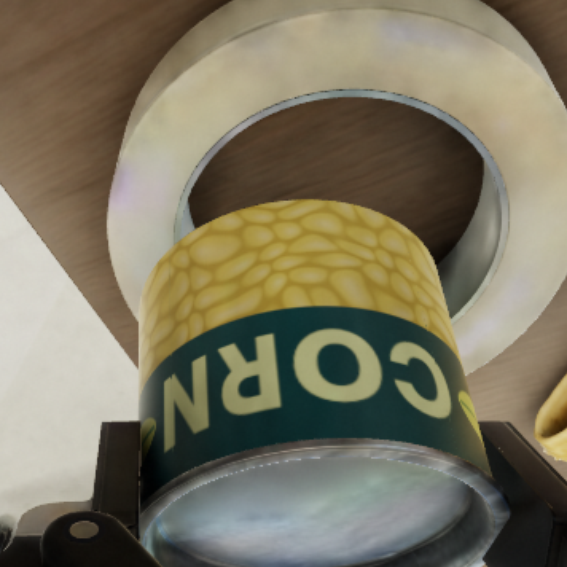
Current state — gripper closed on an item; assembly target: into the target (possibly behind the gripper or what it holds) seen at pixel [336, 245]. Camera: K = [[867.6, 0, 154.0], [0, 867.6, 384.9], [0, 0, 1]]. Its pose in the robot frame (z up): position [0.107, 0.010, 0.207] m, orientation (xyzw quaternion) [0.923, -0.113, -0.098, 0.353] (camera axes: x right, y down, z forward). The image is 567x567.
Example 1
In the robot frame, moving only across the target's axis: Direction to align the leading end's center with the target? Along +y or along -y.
-y
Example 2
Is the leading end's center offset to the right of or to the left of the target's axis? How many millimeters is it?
left, 12.0 mm
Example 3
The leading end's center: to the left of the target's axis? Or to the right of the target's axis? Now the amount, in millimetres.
left, 12.0 mm
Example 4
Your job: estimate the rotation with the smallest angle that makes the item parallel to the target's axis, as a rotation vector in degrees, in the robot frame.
[-12, -2, 0]
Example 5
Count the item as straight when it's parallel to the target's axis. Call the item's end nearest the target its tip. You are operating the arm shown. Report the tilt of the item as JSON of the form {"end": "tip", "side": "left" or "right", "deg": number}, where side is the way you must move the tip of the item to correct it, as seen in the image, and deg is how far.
{"end": "tip", "side": "right", "deg": 3.8}
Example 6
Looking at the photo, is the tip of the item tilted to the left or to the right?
To the left.
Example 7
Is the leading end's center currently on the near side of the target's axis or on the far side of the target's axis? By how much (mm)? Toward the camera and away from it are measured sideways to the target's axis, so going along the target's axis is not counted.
near side, 5.8 mm
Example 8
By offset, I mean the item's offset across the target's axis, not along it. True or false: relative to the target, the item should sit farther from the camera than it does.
True
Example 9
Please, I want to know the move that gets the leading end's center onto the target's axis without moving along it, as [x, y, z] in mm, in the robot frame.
[11.2, -7.1, 0.0]
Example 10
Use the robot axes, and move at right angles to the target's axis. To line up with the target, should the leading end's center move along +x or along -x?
+x
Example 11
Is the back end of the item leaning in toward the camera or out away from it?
away
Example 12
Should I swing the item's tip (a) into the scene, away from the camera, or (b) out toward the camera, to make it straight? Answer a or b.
a
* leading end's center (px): [286, 310]
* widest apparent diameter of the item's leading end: 300 px
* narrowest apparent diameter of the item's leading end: 196 px
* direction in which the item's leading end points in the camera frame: [0.00, -0.80, 0.59]
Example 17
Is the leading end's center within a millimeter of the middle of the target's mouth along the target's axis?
no
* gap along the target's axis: 31.9 mm
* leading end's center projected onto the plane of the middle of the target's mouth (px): [285, 229]
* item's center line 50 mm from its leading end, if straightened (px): [289, 486]
